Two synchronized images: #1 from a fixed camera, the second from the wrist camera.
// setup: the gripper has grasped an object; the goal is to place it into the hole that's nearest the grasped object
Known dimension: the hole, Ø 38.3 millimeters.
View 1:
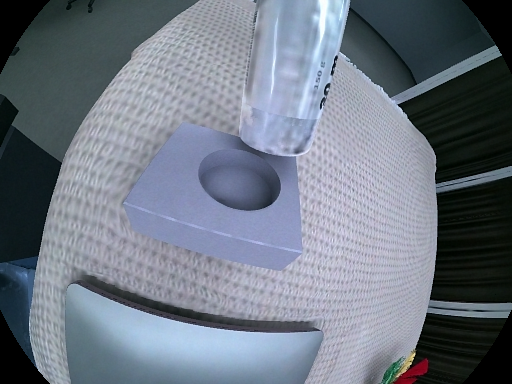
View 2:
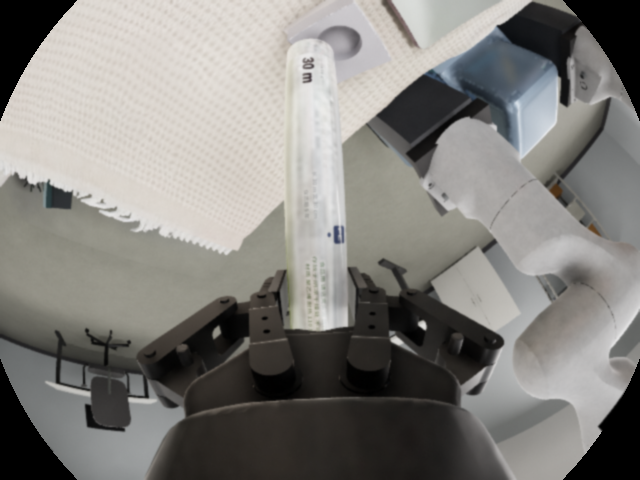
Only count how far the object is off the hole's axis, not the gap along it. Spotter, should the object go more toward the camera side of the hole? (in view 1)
Yes
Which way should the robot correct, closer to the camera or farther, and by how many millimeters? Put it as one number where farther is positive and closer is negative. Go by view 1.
-23 mm
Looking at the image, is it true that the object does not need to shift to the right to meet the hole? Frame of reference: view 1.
Yes
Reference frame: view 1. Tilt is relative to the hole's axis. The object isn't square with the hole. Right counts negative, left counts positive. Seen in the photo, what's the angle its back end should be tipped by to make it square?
-10°
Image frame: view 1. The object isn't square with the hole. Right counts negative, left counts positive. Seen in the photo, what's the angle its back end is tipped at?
10°
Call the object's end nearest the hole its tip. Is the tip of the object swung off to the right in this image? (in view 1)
Yes.
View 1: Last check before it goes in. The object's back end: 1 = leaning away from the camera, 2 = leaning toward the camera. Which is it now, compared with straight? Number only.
1
